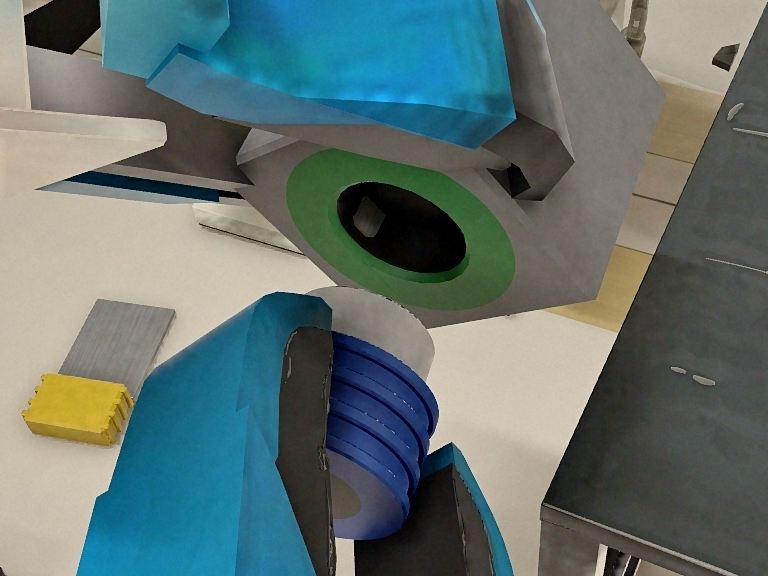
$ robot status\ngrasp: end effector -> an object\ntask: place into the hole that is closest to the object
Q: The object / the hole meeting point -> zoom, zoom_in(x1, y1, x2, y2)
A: zoom_in(210, 80, 610, 480)
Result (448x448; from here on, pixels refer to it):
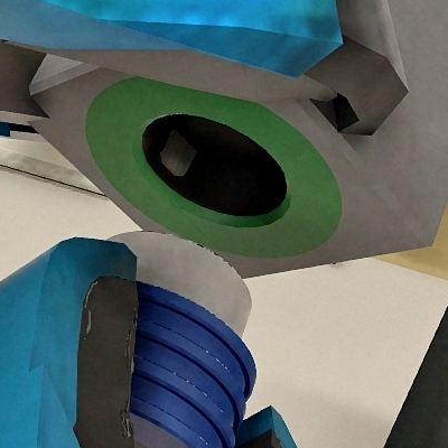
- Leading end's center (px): [173, 280]
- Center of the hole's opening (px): [210, 172]
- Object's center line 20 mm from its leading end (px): [139, 366]
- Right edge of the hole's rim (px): [284, 207]
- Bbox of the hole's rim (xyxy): [135, 115, 287, 223]
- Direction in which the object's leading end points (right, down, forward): [0.30, -0.77, 0.57]
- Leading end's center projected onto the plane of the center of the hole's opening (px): [229, 161]
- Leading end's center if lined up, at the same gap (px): [154, 289]
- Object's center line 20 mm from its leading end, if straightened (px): [133, 367]
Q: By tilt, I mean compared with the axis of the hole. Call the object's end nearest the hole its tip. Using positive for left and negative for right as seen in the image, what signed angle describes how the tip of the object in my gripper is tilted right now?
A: 3°
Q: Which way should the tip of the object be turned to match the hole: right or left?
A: Right
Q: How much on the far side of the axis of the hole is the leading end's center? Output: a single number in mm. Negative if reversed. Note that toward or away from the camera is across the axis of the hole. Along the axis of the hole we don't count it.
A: -6.7
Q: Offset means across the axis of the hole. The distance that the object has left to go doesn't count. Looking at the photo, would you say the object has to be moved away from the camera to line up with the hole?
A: Yes
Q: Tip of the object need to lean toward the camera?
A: Yes
